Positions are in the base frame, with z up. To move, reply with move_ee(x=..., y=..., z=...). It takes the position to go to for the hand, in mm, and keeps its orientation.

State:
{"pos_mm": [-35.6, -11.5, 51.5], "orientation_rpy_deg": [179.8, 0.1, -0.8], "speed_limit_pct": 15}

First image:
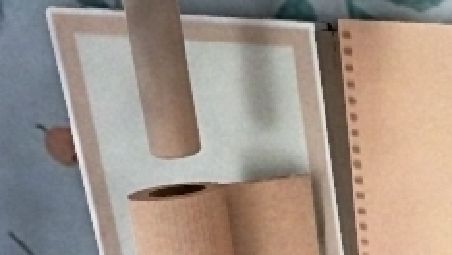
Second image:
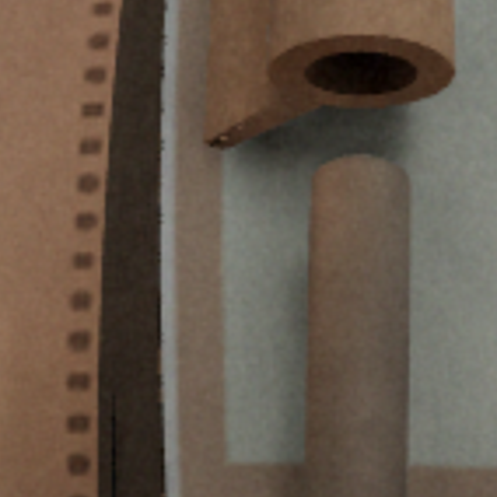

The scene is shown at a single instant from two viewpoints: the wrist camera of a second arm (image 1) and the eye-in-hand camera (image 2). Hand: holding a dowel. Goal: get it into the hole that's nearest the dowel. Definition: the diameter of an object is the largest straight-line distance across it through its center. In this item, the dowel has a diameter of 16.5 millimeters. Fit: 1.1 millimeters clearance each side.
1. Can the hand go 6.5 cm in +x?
move_ee(x=29.4, y=-11.5, z=51.5)
